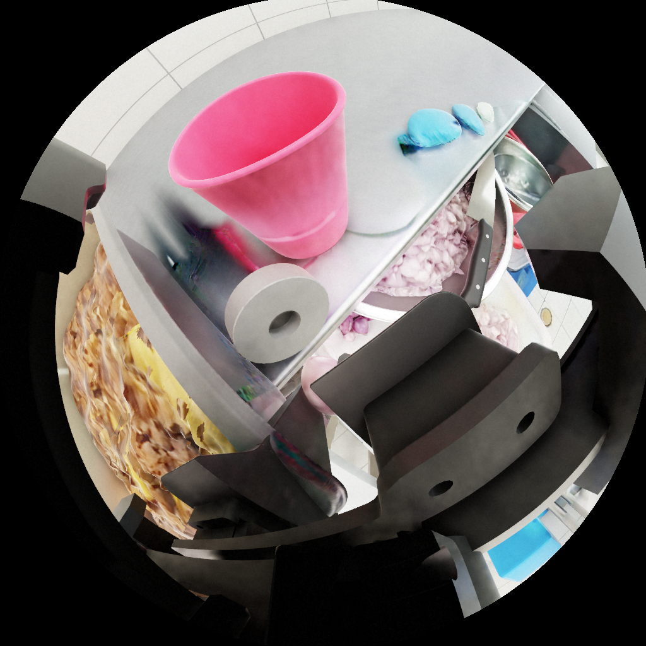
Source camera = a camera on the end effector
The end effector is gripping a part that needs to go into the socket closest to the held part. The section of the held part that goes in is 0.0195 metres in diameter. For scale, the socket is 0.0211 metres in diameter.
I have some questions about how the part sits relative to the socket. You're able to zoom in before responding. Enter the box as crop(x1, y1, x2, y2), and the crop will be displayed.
crop(240, 300, 350, 410)
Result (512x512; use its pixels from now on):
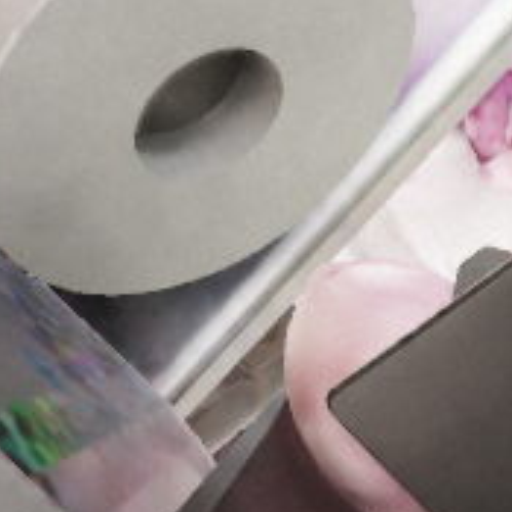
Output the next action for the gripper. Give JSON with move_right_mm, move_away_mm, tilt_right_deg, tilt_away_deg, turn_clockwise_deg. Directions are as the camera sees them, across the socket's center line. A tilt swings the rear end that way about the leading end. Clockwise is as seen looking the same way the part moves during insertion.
{"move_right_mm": 0.3, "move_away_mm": -0.2, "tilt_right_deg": 2, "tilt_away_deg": 7, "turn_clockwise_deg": 0}
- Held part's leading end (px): [323, 273]
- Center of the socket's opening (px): [210, 117]
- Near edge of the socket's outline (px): [176, 70]
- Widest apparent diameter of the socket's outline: 166 px
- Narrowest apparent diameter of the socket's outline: 109 px
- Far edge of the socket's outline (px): [241, 159]
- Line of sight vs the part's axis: 53°
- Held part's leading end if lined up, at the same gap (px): [325, 270]
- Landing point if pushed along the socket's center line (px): [209, 119]
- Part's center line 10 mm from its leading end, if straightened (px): [373, 337]
